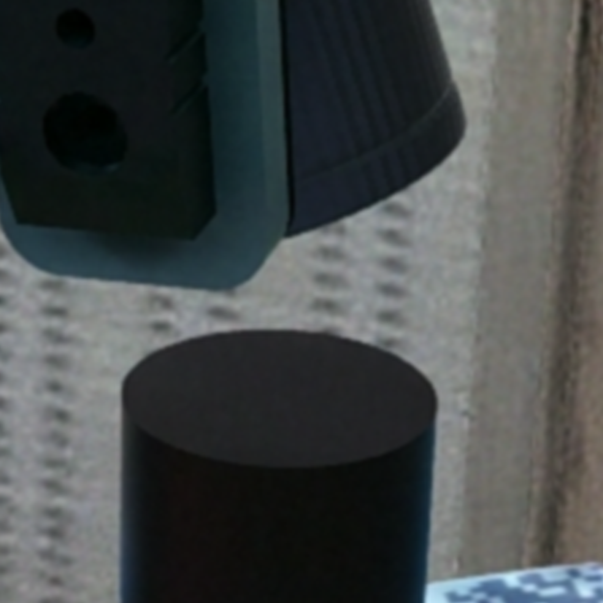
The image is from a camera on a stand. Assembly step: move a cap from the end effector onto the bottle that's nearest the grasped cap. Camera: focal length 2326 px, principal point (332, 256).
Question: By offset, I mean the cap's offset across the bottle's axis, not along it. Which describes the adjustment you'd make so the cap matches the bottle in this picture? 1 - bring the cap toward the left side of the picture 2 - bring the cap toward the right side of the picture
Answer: 2
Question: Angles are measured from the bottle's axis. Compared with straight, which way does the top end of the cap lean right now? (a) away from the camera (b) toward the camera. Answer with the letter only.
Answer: a
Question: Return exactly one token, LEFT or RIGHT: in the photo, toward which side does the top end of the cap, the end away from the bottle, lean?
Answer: LEFT
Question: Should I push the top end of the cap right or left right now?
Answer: Right
